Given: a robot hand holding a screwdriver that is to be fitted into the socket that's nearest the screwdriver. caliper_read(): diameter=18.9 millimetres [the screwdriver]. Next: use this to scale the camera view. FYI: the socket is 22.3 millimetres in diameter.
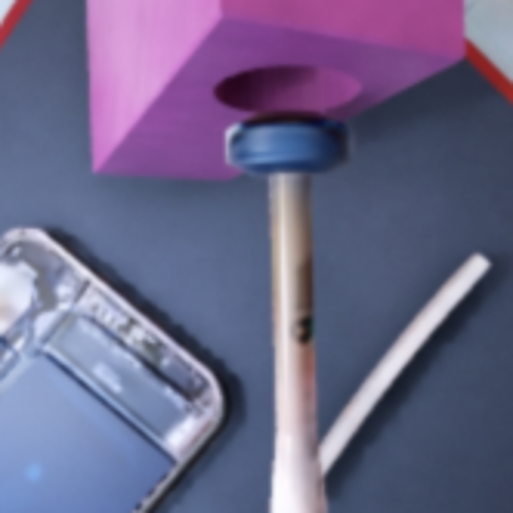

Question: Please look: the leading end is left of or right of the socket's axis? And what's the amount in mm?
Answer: 0.2 mm right
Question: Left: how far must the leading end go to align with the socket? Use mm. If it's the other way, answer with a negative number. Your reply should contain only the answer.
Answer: 0.2
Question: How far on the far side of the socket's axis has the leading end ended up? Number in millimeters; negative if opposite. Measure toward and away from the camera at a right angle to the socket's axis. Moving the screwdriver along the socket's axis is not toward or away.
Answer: -3.1
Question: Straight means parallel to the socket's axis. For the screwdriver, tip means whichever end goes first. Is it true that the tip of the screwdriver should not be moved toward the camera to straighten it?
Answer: Yes
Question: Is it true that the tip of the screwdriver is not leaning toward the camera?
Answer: No
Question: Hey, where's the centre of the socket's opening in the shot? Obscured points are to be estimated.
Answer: (286, 92)
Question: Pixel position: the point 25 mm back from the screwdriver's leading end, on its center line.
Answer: (292, 285)
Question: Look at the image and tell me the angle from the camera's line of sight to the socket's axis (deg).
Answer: 72
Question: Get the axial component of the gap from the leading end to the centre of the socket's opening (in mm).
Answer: 4.7
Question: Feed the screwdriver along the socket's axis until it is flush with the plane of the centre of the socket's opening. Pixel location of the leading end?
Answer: (288, 85)
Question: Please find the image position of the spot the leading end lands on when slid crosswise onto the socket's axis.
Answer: (287, 123)
